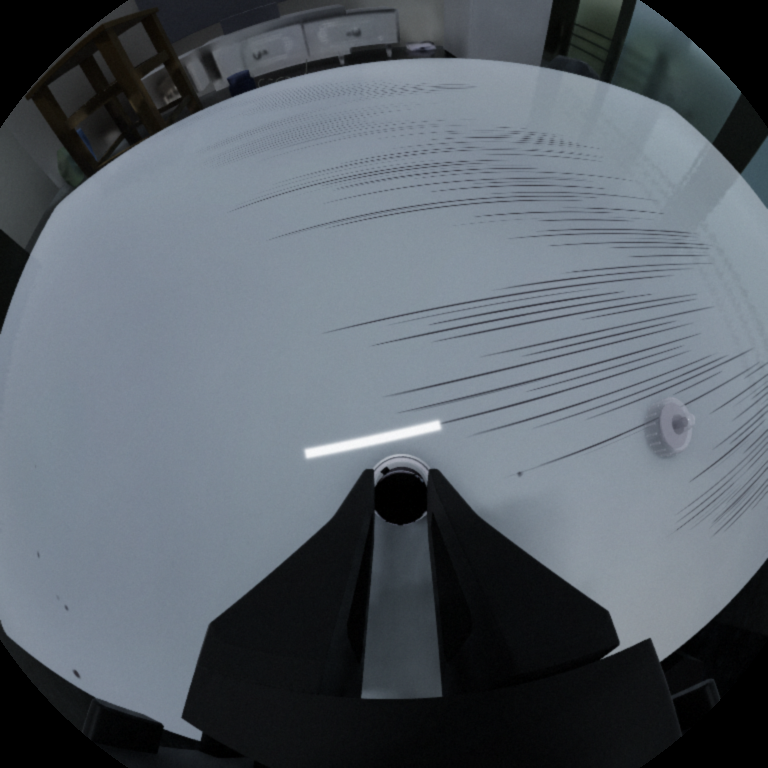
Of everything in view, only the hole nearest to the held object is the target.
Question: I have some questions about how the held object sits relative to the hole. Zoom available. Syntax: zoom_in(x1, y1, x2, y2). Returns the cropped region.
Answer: zoom_in(330, 440, 450, 560)
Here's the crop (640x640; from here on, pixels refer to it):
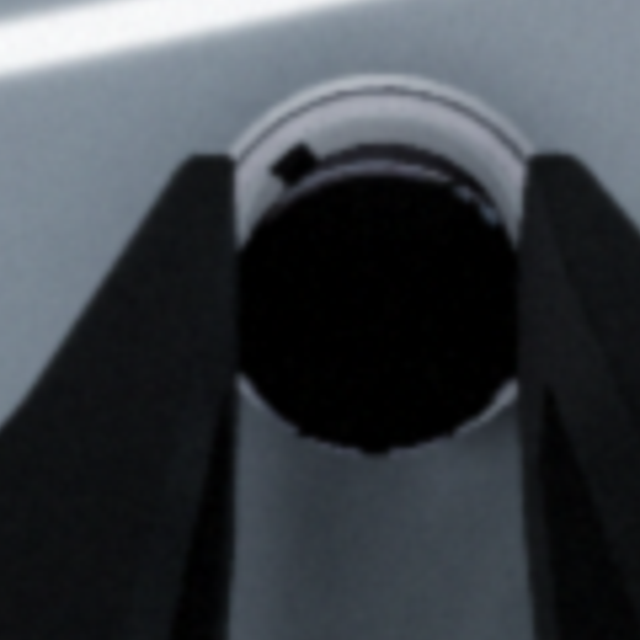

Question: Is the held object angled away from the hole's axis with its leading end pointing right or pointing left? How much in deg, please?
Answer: Hard to tell from this view: somewhere between 7.0° left and 22.0° right. I'd look again from closer, or from another side.

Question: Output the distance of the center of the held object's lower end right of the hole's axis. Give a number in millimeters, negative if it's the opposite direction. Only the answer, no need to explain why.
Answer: -0.1

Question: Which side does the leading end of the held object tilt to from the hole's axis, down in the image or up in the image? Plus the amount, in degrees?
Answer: Hard to tell from this view: somewhere between 34.0° up and 5.0° up. A closer look or another angle would help.

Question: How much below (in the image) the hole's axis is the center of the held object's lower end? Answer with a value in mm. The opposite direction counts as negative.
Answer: 2.4

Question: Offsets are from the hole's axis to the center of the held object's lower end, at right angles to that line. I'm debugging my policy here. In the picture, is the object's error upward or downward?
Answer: Downward

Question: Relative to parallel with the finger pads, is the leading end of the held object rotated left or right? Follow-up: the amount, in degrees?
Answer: 0.1° right
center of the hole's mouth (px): (380,264)
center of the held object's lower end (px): (377,304)
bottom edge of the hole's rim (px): (381,413)
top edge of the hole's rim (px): (379,113)
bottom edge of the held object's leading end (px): (376,442)
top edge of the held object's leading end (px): (377,159)
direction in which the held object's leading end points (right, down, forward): [0.02, 0.10, 0.99]
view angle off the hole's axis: 1.7°
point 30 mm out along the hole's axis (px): (373,277)

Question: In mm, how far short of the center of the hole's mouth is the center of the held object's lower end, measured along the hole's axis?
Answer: Unclear from nearly end-on: probably 9 to 23 mm. A side view would help.
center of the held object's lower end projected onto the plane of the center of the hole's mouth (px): (379,296)
